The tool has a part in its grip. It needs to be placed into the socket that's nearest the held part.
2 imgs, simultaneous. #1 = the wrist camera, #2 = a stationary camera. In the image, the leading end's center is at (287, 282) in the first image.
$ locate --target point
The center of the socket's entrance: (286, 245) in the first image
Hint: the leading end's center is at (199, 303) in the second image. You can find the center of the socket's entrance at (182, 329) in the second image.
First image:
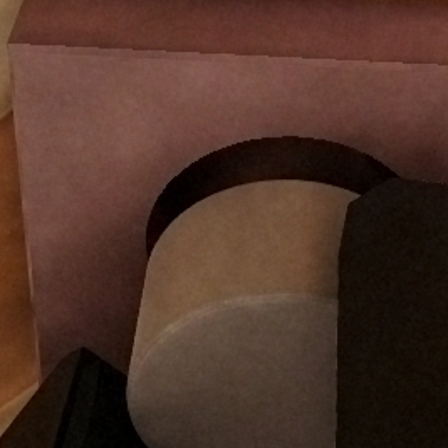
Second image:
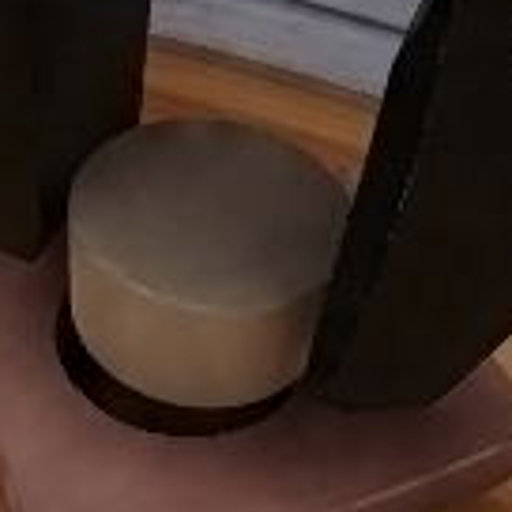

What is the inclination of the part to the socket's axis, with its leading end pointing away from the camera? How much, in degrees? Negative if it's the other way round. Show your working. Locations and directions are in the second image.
If it were straight, the part would be seen about 43° from end-on
It's seen about 42° from end-on
Its back end leans 43 - 42 = 1° toward the camera, so its leading end points away from the camera
So: 1
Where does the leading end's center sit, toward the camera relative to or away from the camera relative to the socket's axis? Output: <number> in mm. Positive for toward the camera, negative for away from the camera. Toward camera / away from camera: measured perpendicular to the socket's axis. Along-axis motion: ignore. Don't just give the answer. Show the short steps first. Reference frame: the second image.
The second image: leading end at (199, 303), socket at (182, 329)
The first image: leading end at (287, 282), socket at (286, 245)
Let g be the gap along the axis, d the offset away from the second image's camera, and s the offset to the right in the second image
s ≈ 1.3 mm
In the second image it looks 2.9 mm out along the axis: 0.66 g + 0.75 d - 0.01 s = 2.9
In the first image it looks 0.0 mm across the axis (right is positive): 0.84 d - 0.54 s = 0.0
Solving: g = 3.5 mm, d = 0.8 mm
So: -0.8
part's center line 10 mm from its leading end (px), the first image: (284, 365)
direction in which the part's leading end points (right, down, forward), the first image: [-0.02, -0.54, 0.84]
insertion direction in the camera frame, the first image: [-0.04, -0.55, 0.83]
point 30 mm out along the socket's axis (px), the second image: (215, 87)
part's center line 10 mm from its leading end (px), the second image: (210, 234)
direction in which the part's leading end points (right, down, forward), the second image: [0.00, 0.66, 0.75]
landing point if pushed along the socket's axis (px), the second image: (196, 325)
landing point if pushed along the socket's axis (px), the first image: (287, 256)
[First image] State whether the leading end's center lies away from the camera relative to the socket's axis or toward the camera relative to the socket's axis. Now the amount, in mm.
away, 1.6 mm
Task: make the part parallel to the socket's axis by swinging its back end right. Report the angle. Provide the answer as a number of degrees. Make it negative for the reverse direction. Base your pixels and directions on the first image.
1
